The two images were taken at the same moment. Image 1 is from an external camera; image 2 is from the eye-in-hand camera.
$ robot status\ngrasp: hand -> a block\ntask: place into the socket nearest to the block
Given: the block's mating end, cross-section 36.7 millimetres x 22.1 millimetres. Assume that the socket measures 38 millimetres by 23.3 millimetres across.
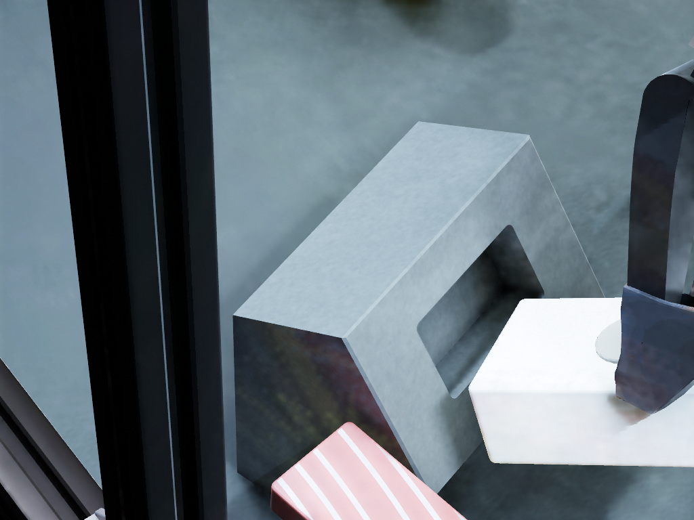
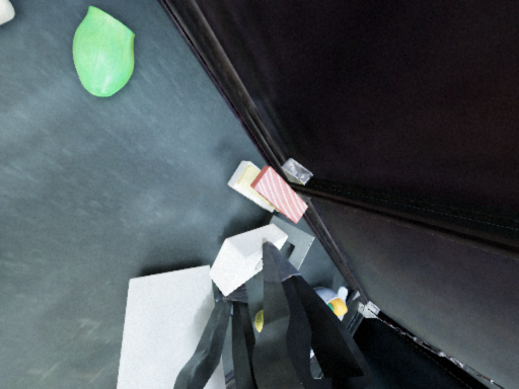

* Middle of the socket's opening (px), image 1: [482, 311]
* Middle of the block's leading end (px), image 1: [504, 379]
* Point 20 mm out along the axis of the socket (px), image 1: [545, 323]
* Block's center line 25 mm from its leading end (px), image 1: [604, 380]
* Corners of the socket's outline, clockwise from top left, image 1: [510, 221], [546, 295], [453, 401], [414, 327]
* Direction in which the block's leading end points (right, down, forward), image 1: [-0.88, 0.02, 0.47]
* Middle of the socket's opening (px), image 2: [278, 255]
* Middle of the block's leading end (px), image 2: [272, 242]
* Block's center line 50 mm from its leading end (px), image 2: [243, 258]
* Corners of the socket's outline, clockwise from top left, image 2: [277, 234], [295, 246], [279, 277], [261, 264]
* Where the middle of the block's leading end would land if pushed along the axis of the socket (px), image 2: [274, 242]
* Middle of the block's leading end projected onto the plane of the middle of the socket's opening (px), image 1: [472, 373]

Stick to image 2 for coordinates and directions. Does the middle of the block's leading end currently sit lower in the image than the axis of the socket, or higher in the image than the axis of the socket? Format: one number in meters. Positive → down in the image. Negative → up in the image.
-0.0143

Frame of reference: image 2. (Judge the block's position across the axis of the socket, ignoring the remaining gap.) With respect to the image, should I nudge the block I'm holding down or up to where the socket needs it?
down

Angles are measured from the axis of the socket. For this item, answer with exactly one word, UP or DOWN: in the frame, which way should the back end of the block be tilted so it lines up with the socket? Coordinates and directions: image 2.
UP

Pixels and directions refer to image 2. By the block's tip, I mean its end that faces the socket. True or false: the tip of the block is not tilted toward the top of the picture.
False

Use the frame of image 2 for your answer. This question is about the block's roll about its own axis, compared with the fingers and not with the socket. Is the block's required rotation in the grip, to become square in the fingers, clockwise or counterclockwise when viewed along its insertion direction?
Clockwise

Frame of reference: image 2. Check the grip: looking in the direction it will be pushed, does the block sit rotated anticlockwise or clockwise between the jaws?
It sits rotated anticlockwise between the jaws.

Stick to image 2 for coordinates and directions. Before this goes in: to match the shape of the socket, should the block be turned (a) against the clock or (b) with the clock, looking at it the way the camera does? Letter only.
a

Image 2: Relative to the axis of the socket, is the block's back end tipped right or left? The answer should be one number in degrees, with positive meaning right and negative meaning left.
-15

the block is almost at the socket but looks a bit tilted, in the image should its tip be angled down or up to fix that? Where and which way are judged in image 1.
its tip should be angled up.

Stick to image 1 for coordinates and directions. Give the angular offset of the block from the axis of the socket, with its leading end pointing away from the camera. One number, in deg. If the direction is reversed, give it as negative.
-17

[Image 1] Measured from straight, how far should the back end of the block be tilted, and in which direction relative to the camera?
17°, toward the camera
